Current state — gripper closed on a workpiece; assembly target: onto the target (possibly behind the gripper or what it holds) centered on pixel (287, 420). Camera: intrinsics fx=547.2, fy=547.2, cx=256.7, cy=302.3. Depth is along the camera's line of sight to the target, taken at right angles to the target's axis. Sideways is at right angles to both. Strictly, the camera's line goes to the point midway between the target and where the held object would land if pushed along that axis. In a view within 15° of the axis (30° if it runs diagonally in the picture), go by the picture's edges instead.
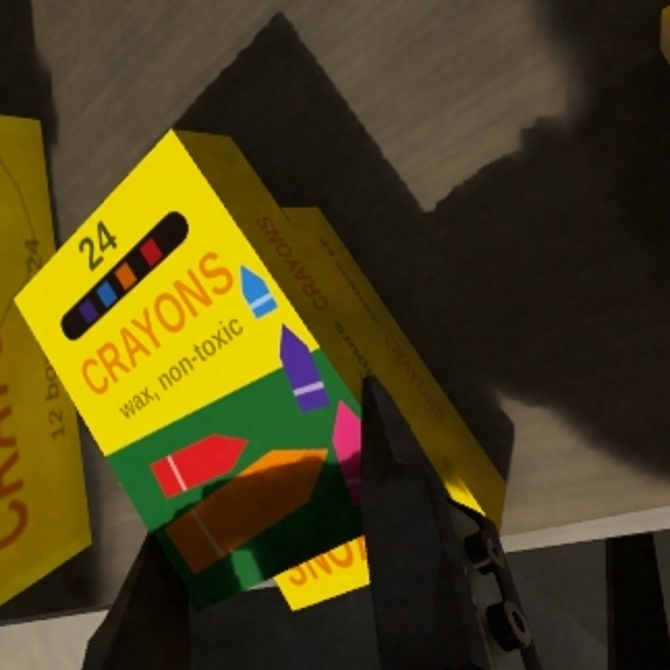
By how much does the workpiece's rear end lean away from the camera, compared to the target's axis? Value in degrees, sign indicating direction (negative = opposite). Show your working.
If it were straight, the workpiece would be seen about 37° from end-on
It's seen about 31° from end-on
Its rear end leans 37 - 31 = 6° closer to the camera, so its leading end points farther from the camera
Answer: -6
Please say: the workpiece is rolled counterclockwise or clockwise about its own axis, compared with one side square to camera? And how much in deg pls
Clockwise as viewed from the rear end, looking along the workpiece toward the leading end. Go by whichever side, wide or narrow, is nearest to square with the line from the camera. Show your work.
Across its leading end, its midline runs from (149, 216) to (336, 504)
Square to the camera, that would run from (171, 198) to (308, 514)
So it's rolled about 11° counterclockwise
Answer: 11° counterclockwise
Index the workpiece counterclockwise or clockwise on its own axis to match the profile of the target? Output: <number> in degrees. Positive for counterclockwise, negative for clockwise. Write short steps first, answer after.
Across its leading end, its midline runs from (149, 216) to (336, 504)
Matched to the target, that would run from (150, 215) to (334, 505)
So it's rolled about 1° counterclockwise
Answer: -1
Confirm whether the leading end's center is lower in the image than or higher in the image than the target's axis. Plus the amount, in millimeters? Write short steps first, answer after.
Leading end at (238, 353), target at (287, 420)
Gap along the axis ≈ 5.2 mm
Pushed straight on, it lands at (248, 349)
Its miss has a component of 81.4 px up in the image
Scale that way ≈ 3.57 px/mm
Offset = 81.4 / 3.57 = 22.8 mm
Answer: 22.8 mm higher
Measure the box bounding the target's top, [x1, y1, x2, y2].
[136, 206, 502, 611]
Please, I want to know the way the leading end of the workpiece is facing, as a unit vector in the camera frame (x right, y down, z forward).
[0.45, -0.13, 0.89]
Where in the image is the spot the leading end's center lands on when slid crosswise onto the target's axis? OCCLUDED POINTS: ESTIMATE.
(278, 426)
